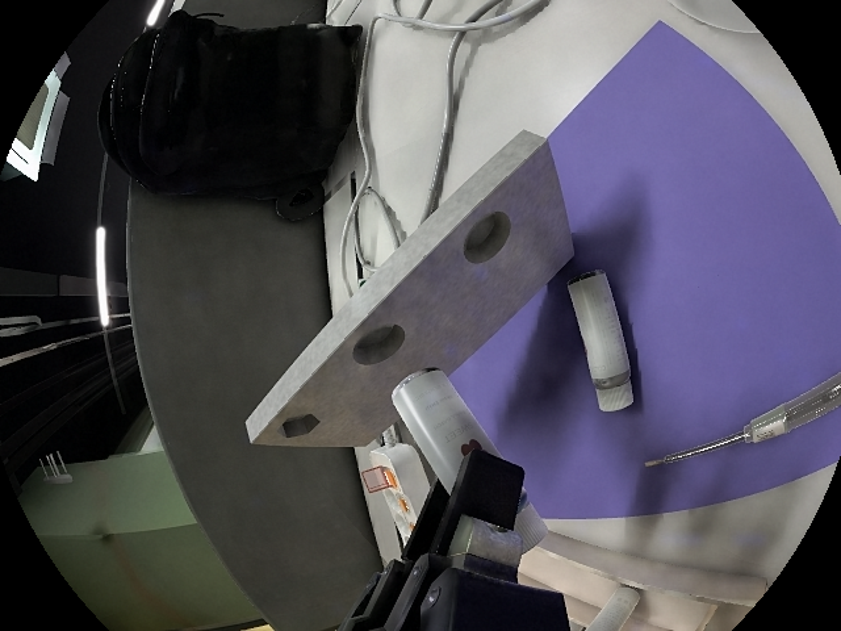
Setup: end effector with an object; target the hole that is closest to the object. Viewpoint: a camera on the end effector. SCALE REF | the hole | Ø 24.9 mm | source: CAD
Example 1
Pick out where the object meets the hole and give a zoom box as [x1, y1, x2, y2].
[270, 280, 490, 500]
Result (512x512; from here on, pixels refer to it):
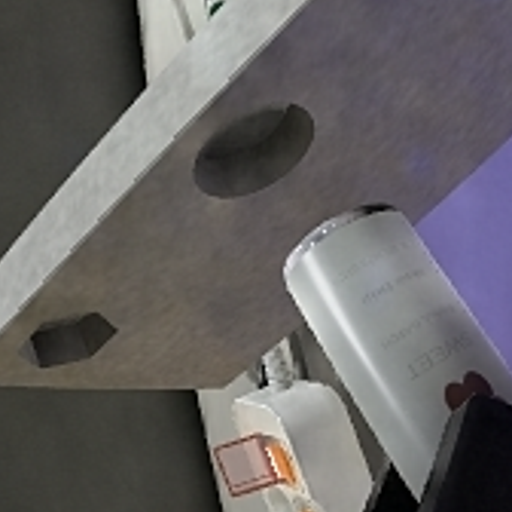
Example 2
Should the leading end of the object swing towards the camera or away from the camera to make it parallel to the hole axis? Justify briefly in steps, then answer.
If it were straight, the object would be seen about 65° from end-on
It's seen about 69° from end-on
Its tail end leans 69 - 65 = 4° away from the camera, so its leading end points towards the camera
Answer: away
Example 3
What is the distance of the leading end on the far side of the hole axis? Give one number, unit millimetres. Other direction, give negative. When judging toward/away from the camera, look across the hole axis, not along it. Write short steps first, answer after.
Leading end at (338, 240), hole at (255, 153)
Gap along the axis ≈ 21.7 mm
Pushed straight in, it lands at (283, 152)
Its miss has a component of 14.5 px away from the camera
Scale that way ≈ 2.96 px/mm
Offset = 14.5 / 2.96 = 4.9 mm
Answer: 4.9
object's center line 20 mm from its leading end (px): (398, 334)
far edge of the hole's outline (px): (274, 182)
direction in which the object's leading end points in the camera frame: [-0.50, -0.70, 0.51]
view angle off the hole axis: 56 deg
